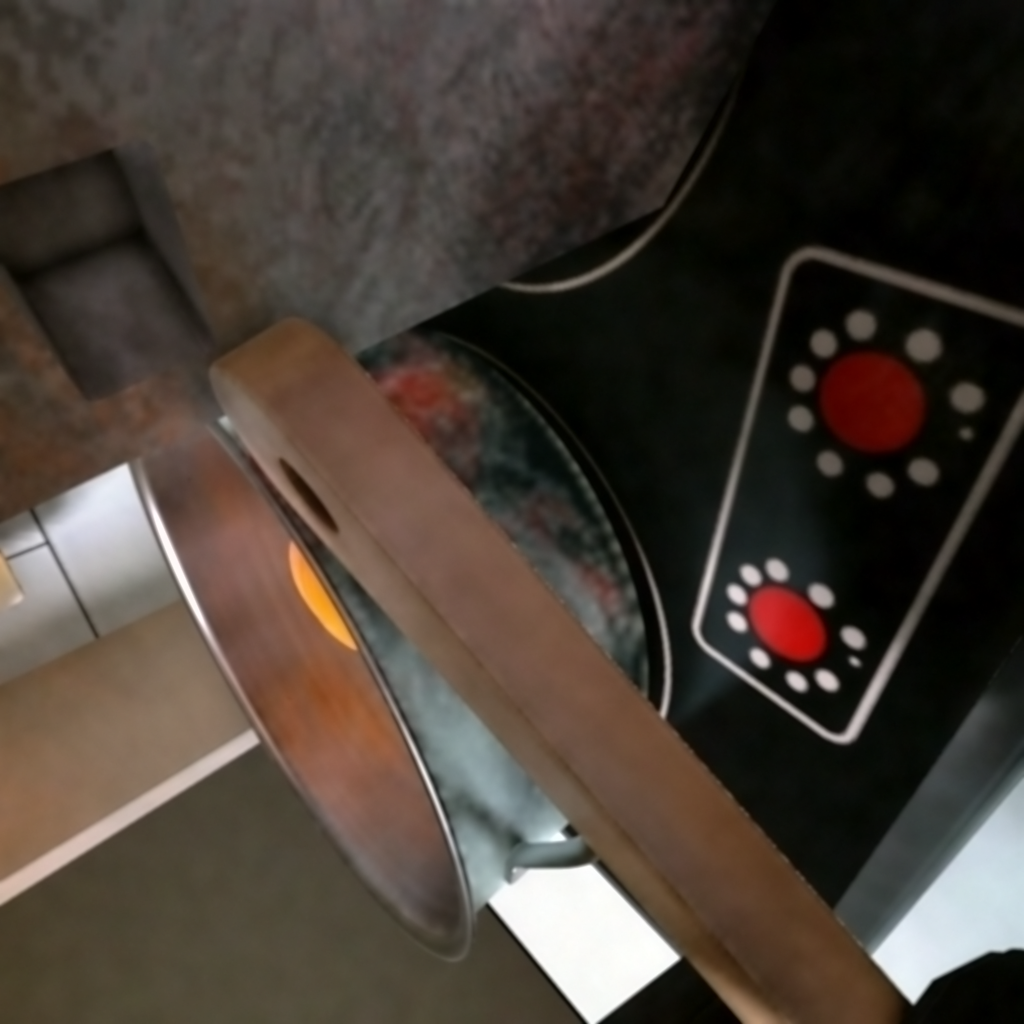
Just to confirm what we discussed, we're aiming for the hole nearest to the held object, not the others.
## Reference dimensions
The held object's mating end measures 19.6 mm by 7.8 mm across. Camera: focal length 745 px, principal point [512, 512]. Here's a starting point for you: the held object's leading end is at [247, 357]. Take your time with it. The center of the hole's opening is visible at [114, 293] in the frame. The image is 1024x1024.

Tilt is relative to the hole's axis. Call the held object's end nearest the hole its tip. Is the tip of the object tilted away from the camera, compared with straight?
No
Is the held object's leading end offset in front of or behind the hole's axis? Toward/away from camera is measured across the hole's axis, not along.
Behind
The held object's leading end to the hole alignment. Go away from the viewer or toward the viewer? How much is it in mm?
Toward, 12.1 mm
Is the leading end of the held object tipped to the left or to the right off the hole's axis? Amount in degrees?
Left, 8 degrees
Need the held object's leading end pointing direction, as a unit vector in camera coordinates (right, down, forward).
[-0.66, -0.75, 0.08]
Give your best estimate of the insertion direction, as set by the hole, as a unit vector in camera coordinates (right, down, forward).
[-0.56, -0.81, 0.15]
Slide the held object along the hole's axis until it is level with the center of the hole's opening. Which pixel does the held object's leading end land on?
[235, 339]
